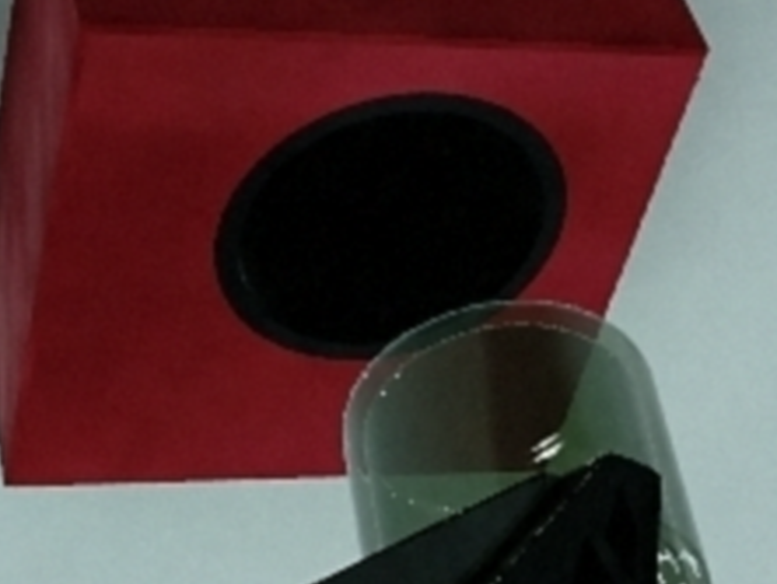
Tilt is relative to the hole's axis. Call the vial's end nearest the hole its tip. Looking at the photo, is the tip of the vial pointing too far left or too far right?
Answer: It's pointing too far right.

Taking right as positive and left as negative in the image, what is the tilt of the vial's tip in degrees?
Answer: 6°

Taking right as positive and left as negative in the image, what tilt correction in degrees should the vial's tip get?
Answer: -6°

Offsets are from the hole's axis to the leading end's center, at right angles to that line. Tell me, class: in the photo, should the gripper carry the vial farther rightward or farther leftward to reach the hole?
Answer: It should carry it farther leftward.

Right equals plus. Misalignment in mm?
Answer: 2.8 mm

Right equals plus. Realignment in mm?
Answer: -2.8 mm

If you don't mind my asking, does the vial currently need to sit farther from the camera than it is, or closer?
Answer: closer

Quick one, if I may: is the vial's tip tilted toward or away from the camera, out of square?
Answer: Away
